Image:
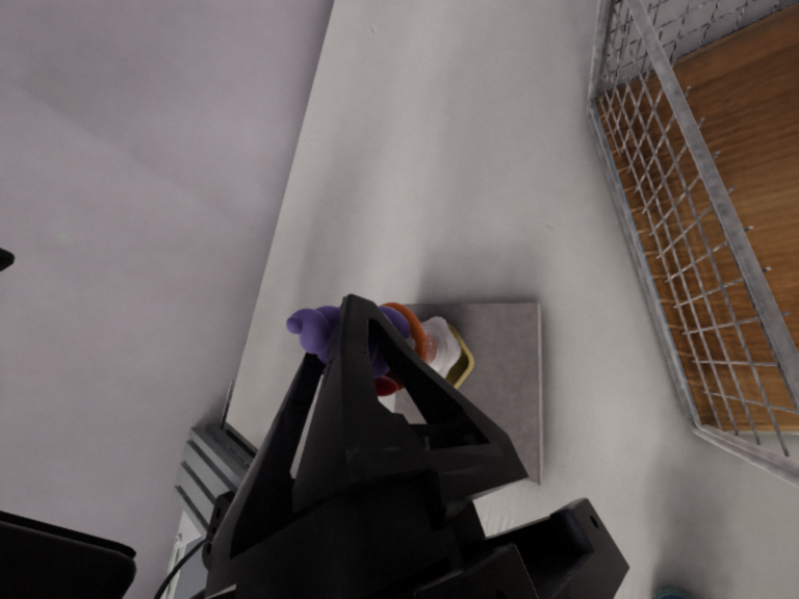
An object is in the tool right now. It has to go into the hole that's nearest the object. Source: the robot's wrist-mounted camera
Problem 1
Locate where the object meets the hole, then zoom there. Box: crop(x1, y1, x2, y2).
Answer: crop(250, 190, 560, 500)
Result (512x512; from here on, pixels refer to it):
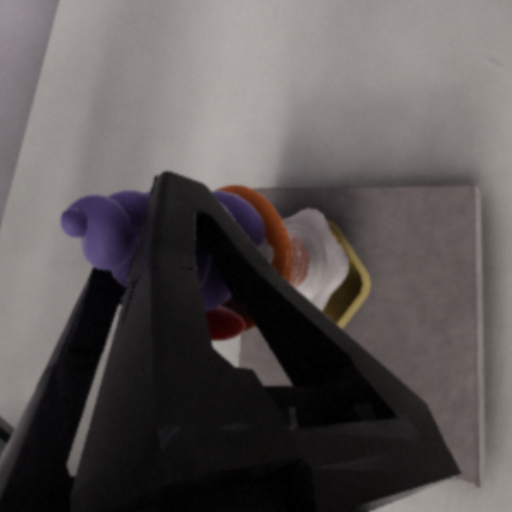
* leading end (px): (302, 262)
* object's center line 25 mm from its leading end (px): (263, 261)
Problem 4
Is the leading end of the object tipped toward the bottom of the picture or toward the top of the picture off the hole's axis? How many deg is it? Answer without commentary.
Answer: 1° down
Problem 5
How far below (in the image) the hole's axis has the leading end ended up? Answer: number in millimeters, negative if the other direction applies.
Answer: -6.7
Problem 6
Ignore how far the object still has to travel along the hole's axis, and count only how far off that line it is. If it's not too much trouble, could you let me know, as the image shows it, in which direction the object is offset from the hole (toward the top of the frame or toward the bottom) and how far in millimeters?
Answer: Toward the top of the frame, 6.7 mm
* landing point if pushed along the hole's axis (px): (309, 262)
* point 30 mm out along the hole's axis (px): (276, 281)
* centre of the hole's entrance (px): (309, 278)
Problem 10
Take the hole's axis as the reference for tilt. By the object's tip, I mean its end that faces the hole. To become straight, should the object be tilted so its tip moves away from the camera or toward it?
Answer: It should be tilted so its tip moves away from the camera.
